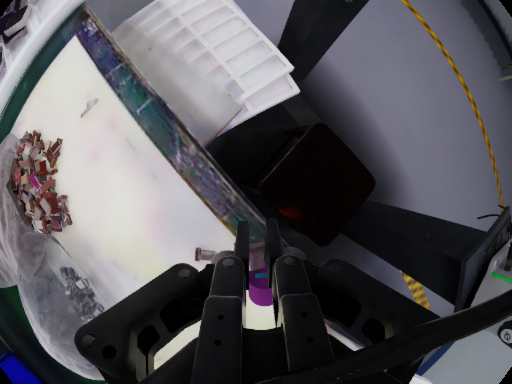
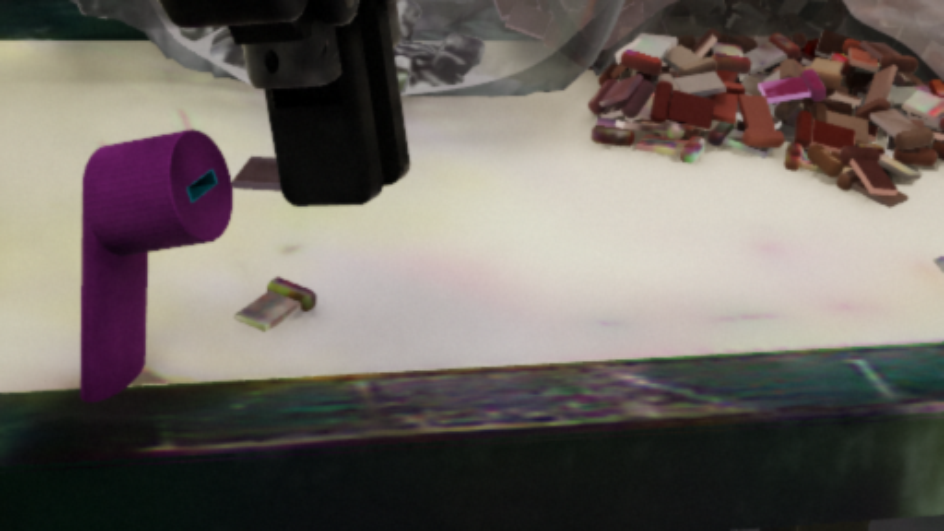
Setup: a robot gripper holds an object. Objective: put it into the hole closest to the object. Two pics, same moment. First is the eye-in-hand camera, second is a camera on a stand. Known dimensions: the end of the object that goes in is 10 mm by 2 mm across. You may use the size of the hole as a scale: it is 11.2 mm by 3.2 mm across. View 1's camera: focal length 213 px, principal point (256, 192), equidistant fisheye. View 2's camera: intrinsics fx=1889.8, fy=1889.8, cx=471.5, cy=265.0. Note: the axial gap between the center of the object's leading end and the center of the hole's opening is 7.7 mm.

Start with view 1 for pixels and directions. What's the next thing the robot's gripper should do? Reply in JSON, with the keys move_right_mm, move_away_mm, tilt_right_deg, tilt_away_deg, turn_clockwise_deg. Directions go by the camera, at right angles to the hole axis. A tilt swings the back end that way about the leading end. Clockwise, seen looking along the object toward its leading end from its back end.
{"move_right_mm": 4.9, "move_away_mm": 0.6, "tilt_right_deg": -1, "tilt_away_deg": -11, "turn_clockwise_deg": 14}
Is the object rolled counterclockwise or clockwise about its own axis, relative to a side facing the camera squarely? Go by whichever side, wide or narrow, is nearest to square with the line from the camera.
counterclockwise
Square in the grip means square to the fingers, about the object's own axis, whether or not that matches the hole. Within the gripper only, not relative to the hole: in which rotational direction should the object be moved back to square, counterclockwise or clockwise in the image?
Clockwise
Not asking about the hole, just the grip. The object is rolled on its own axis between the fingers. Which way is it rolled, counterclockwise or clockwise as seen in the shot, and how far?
Counterclockwise, 19°
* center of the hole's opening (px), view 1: (264, 274)
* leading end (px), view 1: (256, 269)
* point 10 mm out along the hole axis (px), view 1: (264, 265)
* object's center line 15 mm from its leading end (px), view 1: (256, 250)
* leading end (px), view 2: (241, 172)
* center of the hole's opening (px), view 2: (202, 185)
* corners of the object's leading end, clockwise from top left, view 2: (250, 155), (252, 163), (233, 188), (230, 181)
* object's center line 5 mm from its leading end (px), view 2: (261, 173)
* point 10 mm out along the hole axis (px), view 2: (240, 178)
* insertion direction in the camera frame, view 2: [-0.90, 0.13, 0.42]
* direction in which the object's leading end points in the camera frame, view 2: [-0.92, -0.07, 0.38]
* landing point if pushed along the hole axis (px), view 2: (212, 177)
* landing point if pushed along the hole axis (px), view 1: (257, 275)
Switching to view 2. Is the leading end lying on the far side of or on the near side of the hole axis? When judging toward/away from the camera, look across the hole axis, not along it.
far side
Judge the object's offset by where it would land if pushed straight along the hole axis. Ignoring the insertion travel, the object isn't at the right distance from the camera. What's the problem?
It's too far from the camera.
